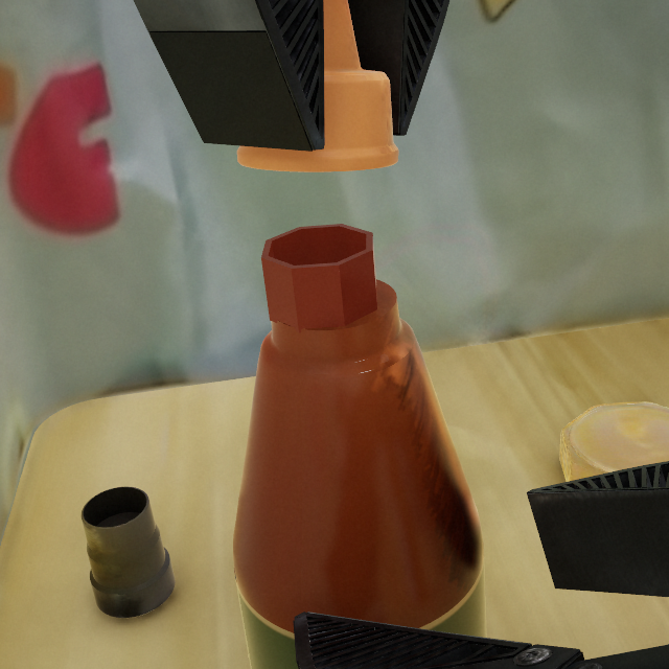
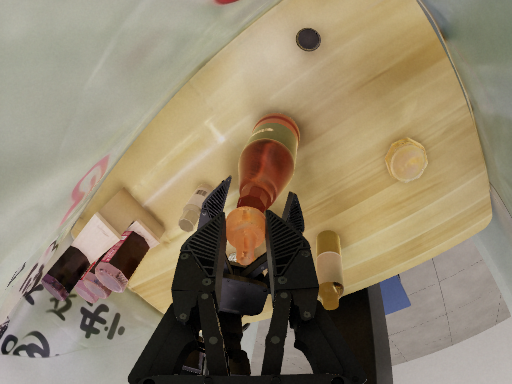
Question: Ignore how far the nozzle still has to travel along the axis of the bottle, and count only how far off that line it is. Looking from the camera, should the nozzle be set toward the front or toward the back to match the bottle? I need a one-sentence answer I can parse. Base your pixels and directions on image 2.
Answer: It should be set toward the front.
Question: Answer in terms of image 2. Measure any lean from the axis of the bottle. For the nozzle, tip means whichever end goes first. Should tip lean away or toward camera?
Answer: toward
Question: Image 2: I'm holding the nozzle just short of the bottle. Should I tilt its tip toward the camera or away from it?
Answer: Toward the camera.
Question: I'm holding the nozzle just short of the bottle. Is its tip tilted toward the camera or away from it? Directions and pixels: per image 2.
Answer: Away from the camera.
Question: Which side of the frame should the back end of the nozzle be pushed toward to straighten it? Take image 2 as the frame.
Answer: Left
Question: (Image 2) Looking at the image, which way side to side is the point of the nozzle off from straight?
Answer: Left
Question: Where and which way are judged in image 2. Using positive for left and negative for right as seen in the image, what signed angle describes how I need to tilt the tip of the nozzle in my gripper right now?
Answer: -11°
